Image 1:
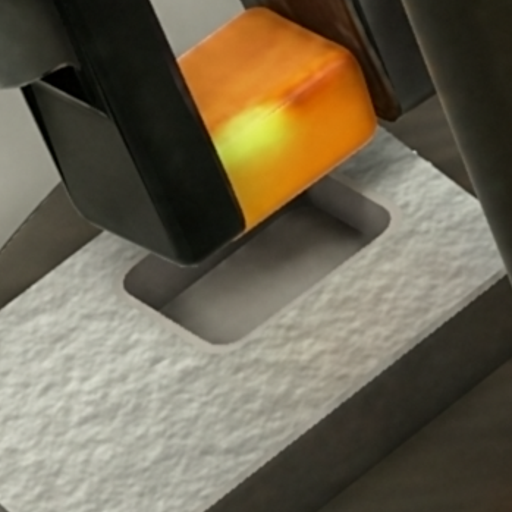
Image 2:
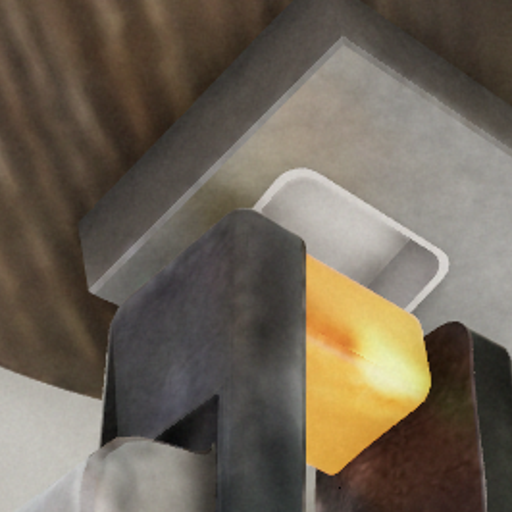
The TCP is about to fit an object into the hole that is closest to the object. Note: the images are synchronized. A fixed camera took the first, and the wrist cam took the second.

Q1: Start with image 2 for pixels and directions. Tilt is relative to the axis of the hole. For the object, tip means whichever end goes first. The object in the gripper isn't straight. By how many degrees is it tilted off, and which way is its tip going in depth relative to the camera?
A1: 2°, tip toward the camera
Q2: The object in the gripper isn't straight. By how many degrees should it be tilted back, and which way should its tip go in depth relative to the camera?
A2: 2°, tip away from the camera
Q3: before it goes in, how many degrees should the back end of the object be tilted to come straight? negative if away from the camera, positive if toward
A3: +2°
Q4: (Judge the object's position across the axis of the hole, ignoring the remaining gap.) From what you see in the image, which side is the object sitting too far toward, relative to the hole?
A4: The left
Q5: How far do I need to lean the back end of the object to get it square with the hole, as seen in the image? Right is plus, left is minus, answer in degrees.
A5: 3°
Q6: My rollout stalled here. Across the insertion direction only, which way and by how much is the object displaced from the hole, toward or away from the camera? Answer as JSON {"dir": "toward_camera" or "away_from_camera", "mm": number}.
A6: {"dir": "toward_camera", "mm": 2.5}
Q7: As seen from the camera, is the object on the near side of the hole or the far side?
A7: near
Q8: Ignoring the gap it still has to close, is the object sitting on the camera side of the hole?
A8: Yes
